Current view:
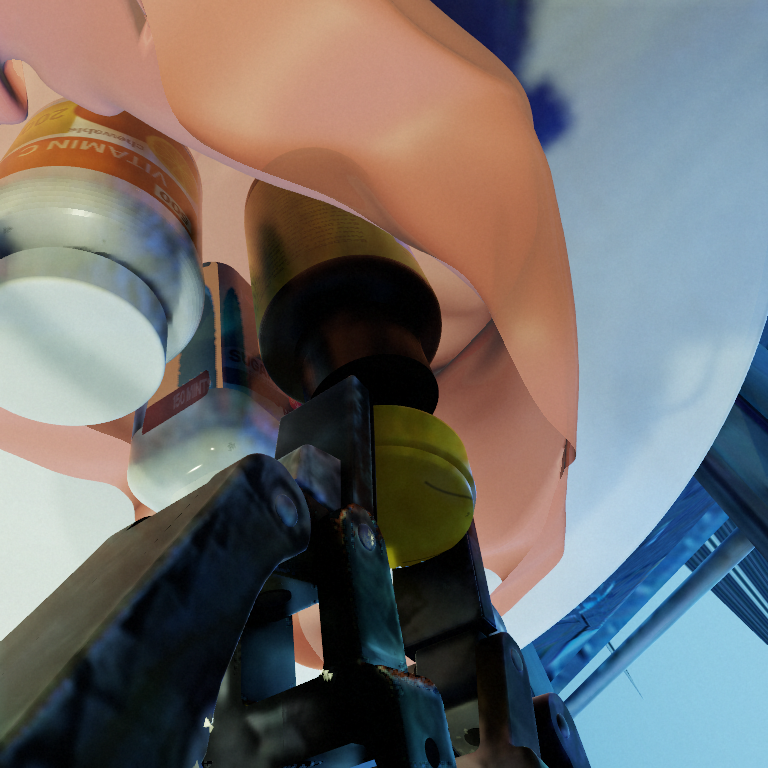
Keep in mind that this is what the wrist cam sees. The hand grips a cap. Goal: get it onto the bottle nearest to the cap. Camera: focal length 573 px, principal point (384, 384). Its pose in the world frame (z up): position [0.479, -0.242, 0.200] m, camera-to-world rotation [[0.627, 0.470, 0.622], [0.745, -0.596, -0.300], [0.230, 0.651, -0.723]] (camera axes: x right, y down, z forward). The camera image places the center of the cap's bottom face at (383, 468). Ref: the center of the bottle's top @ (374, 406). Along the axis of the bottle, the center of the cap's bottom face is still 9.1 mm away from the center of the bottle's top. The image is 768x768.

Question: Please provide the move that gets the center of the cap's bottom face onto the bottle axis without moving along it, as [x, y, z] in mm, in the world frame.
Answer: [-9.3, 7.7, 0.0]
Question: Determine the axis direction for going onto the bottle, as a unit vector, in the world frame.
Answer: [0.00, 0.00, -1.00]
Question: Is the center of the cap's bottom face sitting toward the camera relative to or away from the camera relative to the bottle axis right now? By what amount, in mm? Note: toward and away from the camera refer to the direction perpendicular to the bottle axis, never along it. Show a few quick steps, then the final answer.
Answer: Leading end at (383, 468), bottle at (374, 406)
Gap along the axis ≈ 9.1 mm
Pushed straight on, it lands at (375, 441)
Its miss has a component of 33.2 px away from the camera
Scale that way ≈ 2.8 px/mm
Offset = 33.2 / 2.8 = 11.9 mm
Answer: 11.9 mm away
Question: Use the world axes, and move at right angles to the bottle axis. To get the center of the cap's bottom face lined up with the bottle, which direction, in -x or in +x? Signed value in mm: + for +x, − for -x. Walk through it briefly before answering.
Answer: Move right ≈ 2.3 mm, along [0.48, 0.88, 0.00]
Move away from the camera ≈ -11.8 mm, along [0.88, -0.48, 0.00]
x: 2.3 × 0.48 + -11.8 × 0.88 = -9.3 mm
Answer: -9.3
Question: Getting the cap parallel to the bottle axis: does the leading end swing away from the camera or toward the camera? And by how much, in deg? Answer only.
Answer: 6° toward
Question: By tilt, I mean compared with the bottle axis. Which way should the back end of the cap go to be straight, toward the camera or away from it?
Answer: Away from the camera, by 6°.
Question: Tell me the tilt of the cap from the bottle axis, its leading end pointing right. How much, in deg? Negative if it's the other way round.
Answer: 11
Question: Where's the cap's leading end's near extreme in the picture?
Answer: (365, 406)
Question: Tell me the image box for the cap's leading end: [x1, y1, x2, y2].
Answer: [299, 405, 467, 522]
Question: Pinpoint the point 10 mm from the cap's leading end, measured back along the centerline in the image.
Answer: (385, 501)
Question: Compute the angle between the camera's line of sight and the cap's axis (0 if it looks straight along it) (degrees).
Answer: 47
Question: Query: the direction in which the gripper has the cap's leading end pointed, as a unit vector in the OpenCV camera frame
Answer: [-0.03, -0.62, 0.79]
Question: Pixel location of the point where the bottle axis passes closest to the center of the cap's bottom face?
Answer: (383, 434)
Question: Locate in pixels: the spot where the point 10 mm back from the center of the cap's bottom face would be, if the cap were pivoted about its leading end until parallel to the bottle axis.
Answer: (394, 502)
